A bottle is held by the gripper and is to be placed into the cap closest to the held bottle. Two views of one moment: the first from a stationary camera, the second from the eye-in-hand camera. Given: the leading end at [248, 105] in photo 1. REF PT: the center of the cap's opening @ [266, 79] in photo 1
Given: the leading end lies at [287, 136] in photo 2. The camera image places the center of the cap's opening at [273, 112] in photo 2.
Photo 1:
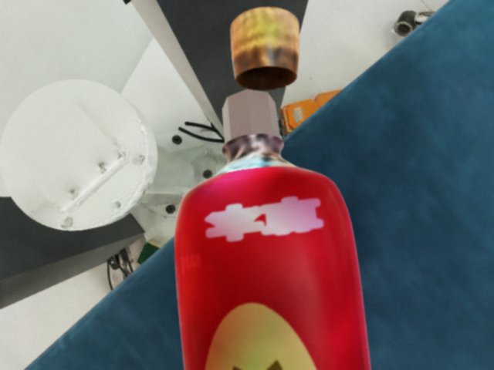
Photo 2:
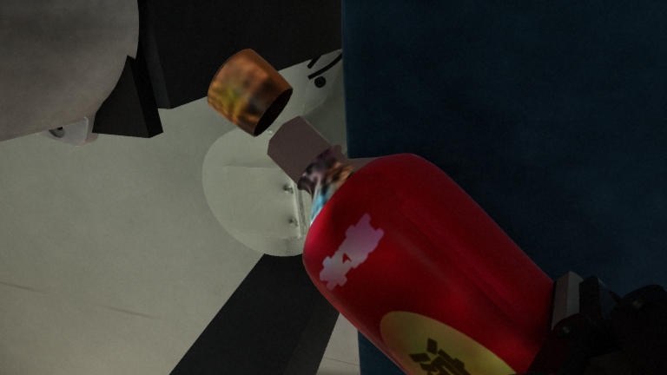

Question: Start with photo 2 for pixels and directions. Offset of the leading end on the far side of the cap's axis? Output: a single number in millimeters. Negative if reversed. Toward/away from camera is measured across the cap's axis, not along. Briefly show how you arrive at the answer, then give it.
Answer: Photo 2: leading end at [287, 136], cap at [273, 112]
Photo 1: leading end at [248, 105], cap at [266, 79]
Let g be the gap along the axis, d the offset away from photo 2's camera, and s the offset downward in photo 2
s ≈ 4.6 mm
In photo 2 it looks 11.7 mm out along the axis: 0.98 g + 0.21 d = 11.7
In photo 1 it looks -8.5 mm across the axis (right is positive): -0.52 d - 0.85 s = -8.5
Solving: g = 10.0 mm, d = 8.8 mm
=> 8.8
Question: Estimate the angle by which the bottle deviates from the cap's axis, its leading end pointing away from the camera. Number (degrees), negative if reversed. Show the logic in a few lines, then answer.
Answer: If it were straight, the bottle would be seen about 82° from end-on
It's seen about 65° from end-on
Its tail end leans 82 - 65 = 17° towards the camera, so its leading end points away from the camera
=> 17
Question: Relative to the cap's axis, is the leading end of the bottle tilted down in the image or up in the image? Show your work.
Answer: Leading end at [287, 136]
50 mm back along its center line: [363, 211]
If it were straight, that would be at [369, 203]
The difference has a component of 8.5 px down in the image
At about 2.2 px/mm, that's 8.5 / 2.2 = 3.9 mm
Its tail end leans asin(3.9 / 50) = 4° that way, so its leading end points up in the image
=> Up
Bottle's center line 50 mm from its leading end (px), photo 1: [259, 209]
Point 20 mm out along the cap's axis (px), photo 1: [267, 123]
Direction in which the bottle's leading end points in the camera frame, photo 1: [-0.09, -0.94, 0.33]
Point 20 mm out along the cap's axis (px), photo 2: [308, 141]
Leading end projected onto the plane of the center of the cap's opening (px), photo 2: [270, 123]
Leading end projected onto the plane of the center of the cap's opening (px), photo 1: [247, 84]
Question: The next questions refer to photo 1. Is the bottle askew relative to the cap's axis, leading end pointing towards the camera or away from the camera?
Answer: Away
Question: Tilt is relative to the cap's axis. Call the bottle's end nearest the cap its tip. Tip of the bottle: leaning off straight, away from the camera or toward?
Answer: Away
